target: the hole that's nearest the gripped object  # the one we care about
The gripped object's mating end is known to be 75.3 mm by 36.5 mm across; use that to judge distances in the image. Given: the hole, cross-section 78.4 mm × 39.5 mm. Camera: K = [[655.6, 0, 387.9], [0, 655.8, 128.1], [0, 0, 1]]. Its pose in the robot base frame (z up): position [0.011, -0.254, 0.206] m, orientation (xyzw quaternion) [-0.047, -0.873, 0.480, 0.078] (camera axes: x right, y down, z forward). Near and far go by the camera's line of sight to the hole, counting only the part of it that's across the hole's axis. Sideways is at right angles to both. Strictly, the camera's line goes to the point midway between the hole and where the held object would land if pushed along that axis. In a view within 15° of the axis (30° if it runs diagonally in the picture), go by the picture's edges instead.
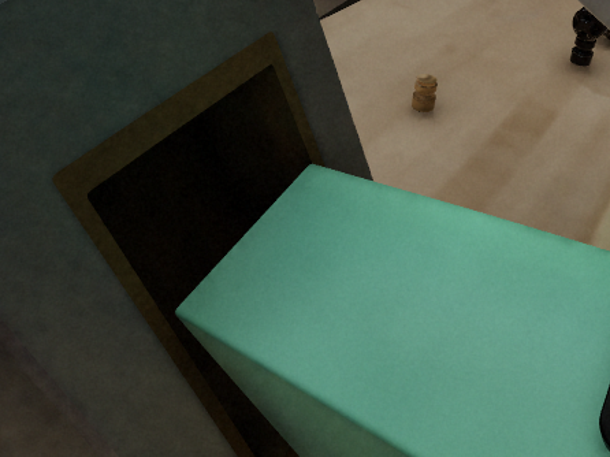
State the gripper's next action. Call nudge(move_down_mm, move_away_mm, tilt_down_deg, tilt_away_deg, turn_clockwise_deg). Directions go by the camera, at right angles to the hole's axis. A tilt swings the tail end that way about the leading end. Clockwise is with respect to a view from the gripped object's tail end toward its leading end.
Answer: nudge(-5.7, -18.4, 1, -1, 6)

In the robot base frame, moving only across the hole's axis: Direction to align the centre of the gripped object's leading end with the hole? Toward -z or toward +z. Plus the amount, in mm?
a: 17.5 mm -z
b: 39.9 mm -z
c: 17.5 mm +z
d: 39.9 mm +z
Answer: c

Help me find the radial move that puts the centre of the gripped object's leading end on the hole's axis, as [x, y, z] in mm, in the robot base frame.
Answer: [8.0, 1.0, 17.5]

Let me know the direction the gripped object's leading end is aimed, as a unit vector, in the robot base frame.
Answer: [0.65, -0.72, -0.25]

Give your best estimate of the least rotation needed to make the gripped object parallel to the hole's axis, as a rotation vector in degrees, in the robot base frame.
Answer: [0, 0, -1]

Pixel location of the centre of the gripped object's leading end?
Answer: (322, 345)

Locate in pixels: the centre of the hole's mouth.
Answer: (270, 283)

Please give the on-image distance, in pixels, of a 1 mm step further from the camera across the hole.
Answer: 3.5

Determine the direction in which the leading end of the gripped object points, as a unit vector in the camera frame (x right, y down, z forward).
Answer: [-0.77, -0.18, 0.61]

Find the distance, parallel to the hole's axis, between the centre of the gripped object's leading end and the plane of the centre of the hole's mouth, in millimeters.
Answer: 4.3 mm

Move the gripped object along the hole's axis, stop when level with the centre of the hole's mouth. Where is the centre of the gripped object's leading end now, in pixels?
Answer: (308, 337)

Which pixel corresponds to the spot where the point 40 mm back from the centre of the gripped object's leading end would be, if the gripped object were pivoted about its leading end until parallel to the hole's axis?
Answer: (485, 434)
